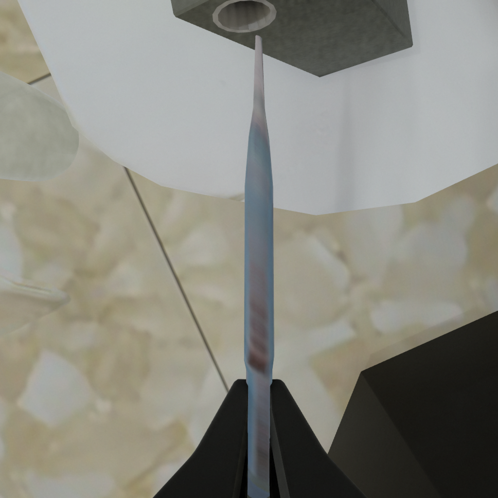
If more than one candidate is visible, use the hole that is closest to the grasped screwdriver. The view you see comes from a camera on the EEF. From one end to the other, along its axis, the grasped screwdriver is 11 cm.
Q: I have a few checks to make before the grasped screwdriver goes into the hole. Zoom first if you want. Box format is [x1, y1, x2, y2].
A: [100, 0, 390, 290]
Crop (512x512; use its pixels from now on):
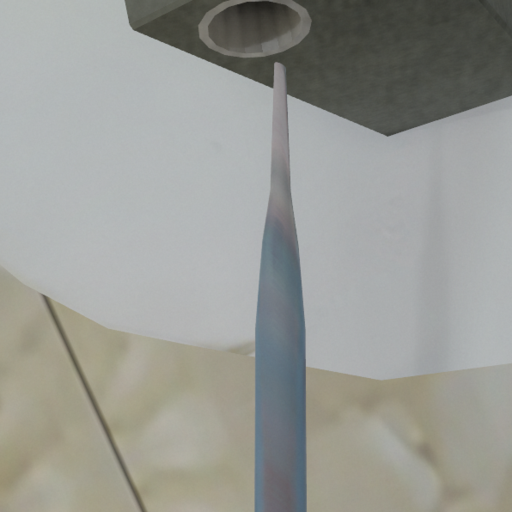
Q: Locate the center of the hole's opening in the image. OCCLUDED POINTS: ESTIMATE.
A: (255, 29)
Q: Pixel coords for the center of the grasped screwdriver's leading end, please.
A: (280, 66)
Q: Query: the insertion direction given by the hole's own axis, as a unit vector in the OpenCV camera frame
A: [-0.18, -0.98, -0.10]
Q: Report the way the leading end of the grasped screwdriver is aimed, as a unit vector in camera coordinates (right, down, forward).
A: [0.00, -0.99, -0.11]
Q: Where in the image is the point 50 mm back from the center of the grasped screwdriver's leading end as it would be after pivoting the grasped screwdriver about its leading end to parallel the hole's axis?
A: (349, 463)
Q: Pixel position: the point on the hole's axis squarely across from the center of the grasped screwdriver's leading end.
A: (262, 65)
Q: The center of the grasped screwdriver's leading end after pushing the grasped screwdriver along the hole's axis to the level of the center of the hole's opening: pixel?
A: (274, 30)
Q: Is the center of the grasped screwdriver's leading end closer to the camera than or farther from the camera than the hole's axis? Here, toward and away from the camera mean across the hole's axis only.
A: farther
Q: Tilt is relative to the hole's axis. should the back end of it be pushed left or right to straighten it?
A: right
